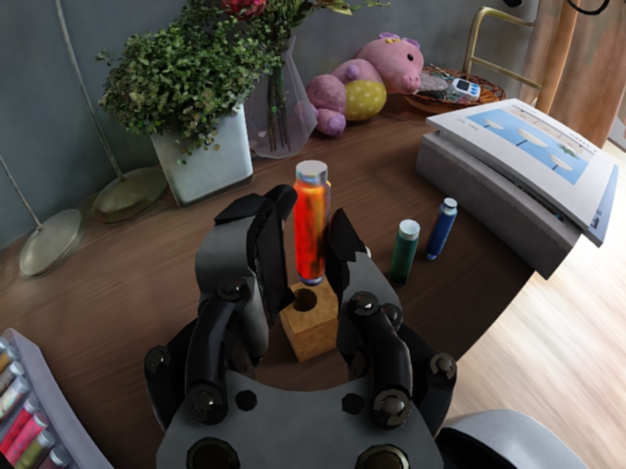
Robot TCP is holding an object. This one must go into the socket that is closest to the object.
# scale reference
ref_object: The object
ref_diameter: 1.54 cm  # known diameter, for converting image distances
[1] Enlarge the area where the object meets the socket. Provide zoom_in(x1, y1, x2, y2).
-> zoom_in(240, 190, 430, 380)
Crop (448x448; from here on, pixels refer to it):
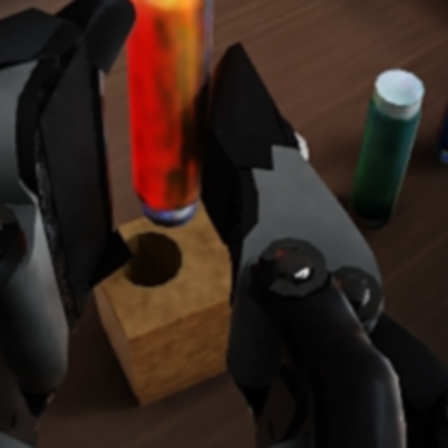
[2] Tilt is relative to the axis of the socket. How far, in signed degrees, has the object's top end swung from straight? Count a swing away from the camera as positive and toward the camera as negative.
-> +7°
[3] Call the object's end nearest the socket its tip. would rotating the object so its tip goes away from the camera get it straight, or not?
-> yes
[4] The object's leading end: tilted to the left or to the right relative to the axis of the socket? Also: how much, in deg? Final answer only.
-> Left, 2°
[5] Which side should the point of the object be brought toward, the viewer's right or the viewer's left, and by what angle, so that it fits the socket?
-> The viewer's right, 2°
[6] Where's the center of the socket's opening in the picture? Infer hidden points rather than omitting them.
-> (149, 259)
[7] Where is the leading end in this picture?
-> (169, 207)
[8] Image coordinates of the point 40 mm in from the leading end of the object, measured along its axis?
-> (169, 59)
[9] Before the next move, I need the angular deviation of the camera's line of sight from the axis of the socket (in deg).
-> 31°
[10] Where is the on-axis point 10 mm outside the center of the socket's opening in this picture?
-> (147, 237)
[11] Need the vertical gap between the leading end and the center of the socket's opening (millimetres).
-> 22 mm
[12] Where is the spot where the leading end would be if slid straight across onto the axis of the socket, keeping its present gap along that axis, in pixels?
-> (145, 208)
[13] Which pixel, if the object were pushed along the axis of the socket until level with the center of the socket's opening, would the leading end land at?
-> (172, 257)
